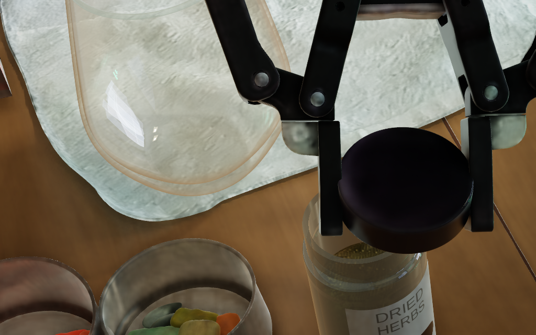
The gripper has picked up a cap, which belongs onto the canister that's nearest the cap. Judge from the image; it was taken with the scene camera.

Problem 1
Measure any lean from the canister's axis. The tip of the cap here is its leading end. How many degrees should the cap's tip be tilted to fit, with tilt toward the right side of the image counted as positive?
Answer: 7.1°

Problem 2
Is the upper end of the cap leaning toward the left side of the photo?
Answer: No

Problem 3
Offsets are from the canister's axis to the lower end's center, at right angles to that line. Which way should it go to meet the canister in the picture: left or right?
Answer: Left

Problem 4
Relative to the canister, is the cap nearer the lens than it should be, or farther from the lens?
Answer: Farther

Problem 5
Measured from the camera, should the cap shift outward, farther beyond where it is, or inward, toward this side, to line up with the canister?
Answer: Inward

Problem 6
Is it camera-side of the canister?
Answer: No.

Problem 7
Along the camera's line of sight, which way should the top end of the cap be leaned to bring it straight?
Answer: Away from the camera
